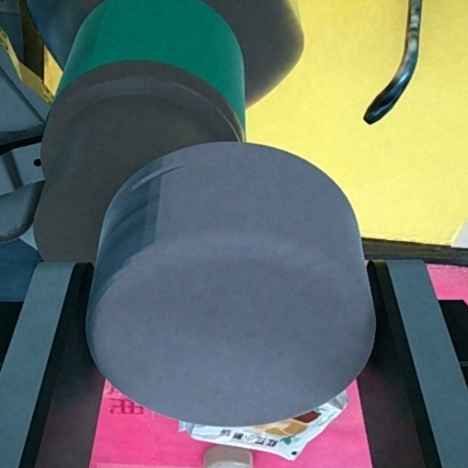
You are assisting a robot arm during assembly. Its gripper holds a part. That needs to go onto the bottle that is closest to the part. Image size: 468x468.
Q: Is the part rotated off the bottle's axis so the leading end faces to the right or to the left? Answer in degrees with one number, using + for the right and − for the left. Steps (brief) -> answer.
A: Leading end at [229, 248]
20 mm back along its center line: [230, 349]
If it were straight, that would be at [231, 351]
The difference has a component of 1.7 px to the left
At about 7.52 px/mm, that's 1.7 / 7.52 = 0.2 mm
Its back end leans asin(0.2 / 20) = 1° that way, so its leading end points to the right
Answer: +1
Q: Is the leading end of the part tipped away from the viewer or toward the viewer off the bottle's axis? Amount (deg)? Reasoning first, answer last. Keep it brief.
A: If it were straight, the part would be seen about 43° from end-on
It's seen about 42° from end-on
Its back end leans 43 - 42 = 1° toward the viewer, so its leading end points away from the viewer
Answer: away, 1 degree
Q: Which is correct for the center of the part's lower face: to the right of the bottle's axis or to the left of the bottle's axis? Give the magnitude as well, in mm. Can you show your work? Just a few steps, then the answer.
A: Leading end at [229, 248], bottle at [131, 243]
Gap along the axis ≈ 4.1 mm
Pushed straight on, it lands at [229, 231]
Its miss has a component of 97.0 px to the right
Scale that way ≈ 6.24 px/mm
Offset = 97.0 / 6.24 = 15.5 mm
Answer: right, 15.5 mm
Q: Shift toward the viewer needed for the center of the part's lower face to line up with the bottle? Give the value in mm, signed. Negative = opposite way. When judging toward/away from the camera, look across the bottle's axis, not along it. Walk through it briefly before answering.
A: Leading end at [229, 248], bottle at [131, 243]
Gap along the axis ≈ 4.1 mm
Pushed straight on, it lands at [229, 231]
Its miss has a component of 18.8 px toward the viewer
Scale that way ≈ 4.63 px/mm
Offset = 18.8 / 4.63 = 4.1 mm
Answer: -4.1
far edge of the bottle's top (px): [131, 308]
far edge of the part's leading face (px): [218, 332]
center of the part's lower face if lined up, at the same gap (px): [128, 260]
